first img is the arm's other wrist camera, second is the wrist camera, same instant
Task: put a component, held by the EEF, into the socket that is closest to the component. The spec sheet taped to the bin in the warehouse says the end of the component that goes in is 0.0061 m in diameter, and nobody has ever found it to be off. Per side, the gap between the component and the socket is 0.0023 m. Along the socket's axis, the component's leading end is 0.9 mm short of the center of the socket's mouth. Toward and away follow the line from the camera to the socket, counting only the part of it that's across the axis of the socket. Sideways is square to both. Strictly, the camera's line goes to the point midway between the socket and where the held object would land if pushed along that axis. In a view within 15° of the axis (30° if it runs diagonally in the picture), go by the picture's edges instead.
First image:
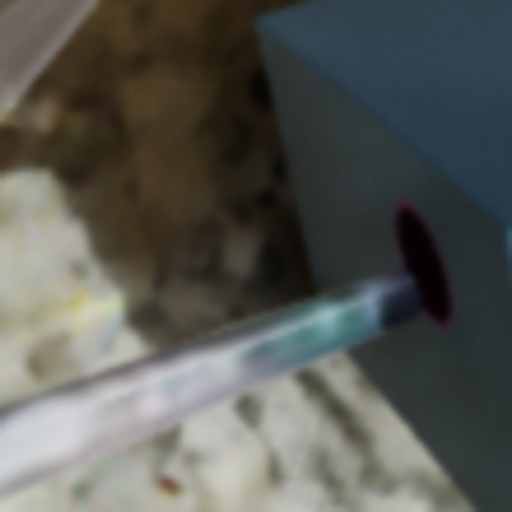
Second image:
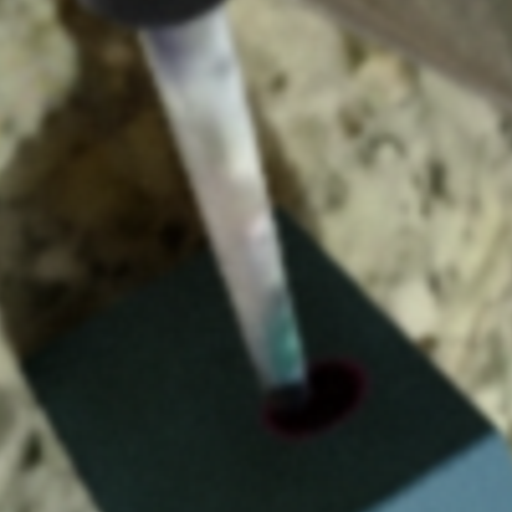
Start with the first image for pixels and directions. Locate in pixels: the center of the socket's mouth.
(423,265)
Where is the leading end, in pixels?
(415,289)
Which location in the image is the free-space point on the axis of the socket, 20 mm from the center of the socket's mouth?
(208,342)
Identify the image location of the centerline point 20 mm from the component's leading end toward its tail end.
(221,367)
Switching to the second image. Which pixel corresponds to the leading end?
(290,401)
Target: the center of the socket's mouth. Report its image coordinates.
(314,397)
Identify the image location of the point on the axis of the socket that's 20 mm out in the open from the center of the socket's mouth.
(239,254)
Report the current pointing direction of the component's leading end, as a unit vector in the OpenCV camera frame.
[0.12, 0.64, 0.75]
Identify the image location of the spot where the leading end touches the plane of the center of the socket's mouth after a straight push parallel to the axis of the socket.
(293,407)
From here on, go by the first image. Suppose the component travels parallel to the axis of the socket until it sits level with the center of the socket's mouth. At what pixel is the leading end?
(424,286)
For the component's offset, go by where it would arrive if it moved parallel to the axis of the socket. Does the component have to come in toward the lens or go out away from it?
in
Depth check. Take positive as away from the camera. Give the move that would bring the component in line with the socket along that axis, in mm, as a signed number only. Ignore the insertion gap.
-2
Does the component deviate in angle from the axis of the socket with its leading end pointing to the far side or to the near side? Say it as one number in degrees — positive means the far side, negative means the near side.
15
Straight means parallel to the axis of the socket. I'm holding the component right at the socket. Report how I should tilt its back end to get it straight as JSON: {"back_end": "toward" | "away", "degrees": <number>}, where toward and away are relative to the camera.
{"back_end": "away", "degrees": 15}
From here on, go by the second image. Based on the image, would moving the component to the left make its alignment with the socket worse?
Yes
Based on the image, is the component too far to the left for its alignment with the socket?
Yes
